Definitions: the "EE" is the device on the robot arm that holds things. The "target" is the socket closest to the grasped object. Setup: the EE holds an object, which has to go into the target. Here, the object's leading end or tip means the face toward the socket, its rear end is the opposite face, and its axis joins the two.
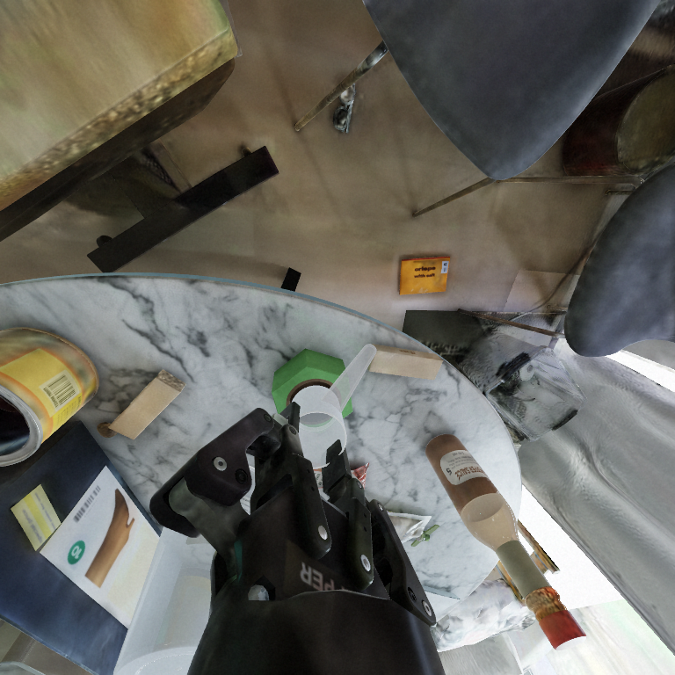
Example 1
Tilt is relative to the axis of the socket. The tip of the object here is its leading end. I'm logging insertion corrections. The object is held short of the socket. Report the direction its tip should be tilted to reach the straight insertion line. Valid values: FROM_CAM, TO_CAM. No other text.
TO_CAM
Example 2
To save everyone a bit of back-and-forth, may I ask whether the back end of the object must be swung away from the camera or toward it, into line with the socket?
Away
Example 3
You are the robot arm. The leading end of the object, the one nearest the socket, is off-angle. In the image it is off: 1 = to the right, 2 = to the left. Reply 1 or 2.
1
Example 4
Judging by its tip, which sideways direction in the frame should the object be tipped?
Left
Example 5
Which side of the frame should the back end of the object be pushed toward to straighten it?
Right
